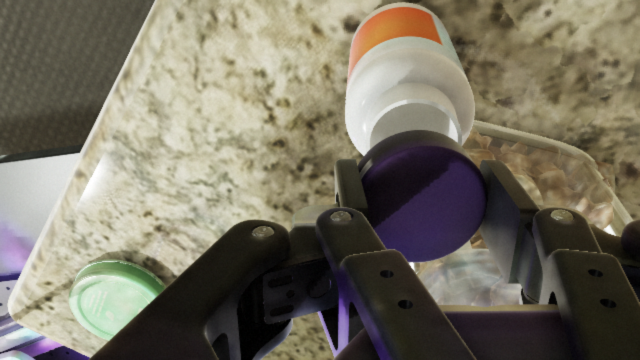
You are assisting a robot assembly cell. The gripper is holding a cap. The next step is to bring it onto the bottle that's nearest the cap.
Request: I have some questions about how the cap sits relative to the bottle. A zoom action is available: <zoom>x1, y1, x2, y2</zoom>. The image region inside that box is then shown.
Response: <zoom>260, 60, 510, 310</zoom>
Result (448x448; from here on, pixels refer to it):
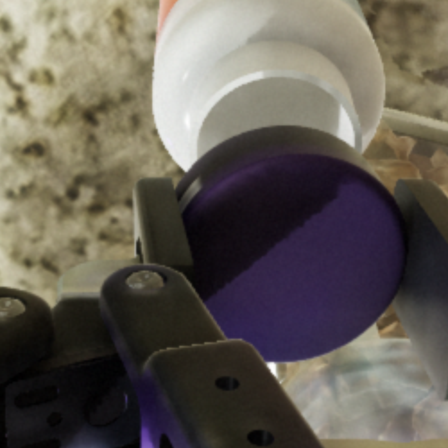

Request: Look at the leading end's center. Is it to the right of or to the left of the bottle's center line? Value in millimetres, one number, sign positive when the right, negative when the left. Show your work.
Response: Leading end at (273, 227), bottle at (274, 149)
Gap along the axis ≈ 24.3 mm
Pushed straight on, it lands at (265, 162)
Its miss has a component of 10.9 px to the left
Scale that way ≈ 5.09 px/mm
Offset = 10.9 / 5.09 = 2.1 mm
Answer: -2.1

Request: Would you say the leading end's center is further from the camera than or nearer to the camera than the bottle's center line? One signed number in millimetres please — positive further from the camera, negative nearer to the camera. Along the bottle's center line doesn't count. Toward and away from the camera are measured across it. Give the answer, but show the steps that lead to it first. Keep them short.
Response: Leading end at (273, 227), bottle at (274, 149)
Gap along the axis ≈ 24.3 mm
Pushed straight on, it lands at (265, 162)
Its miss has a component of 12.2 px further from the camera
Scale that way ≈ 4.42 px/mm
Offset = 12.2 / 4.42 = 2.8 mm
Answer: 2.8

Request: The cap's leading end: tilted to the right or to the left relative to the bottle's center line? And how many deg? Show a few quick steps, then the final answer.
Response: Leading end at (273, 227)
10 mm back along its center line: (285, 255)
If it were straight, that would be at (277, 258)
The difference has a component of 8.8 px to the right
At about 5.97 px/mm, that's 8.8 / 5.97 = 1.5 mm
Its back end leans asin(1.5 / 10) = 9° that way, so its leading end points to the left
Answer: Left, 9°

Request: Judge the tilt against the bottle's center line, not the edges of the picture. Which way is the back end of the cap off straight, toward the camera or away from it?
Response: Toward the camera, by 3°.

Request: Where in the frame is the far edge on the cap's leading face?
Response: (286, 318)

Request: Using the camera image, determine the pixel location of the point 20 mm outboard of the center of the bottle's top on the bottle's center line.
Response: (282, 200)
